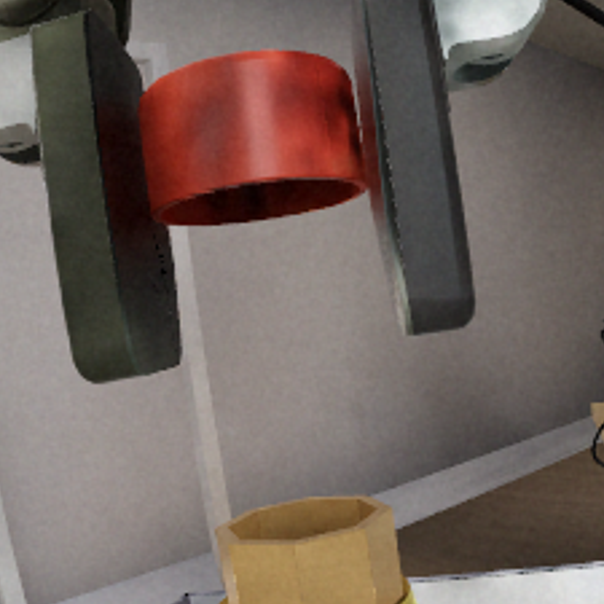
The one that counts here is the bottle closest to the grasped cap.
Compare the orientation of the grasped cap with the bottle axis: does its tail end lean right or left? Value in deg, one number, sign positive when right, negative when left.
0
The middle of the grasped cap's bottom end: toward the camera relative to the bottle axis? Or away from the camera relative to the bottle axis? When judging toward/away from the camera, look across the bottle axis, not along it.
Away
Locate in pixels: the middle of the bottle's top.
(301, 518)
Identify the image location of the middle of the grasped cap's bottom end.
(260, 203)
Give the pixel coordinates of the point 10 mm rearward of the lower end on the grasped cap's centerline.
(249, 119)
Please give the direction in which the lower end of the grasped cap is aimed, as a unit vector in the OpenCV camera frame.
[0.13, 0.98, 0.15]
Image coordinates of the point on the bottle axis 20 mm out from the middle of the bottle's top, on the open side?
(273, 335)
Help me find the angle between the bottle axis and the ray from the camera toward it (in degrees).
76 degrees
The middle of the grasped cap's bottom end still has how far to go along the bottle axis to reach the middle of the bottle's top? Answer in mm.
34.8 mm
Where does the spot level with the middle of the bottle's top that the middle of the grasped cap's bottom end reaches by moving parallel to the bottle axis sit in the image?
(304, 509)
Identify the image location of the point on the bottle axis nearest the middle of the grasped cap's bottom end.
(255, 198)
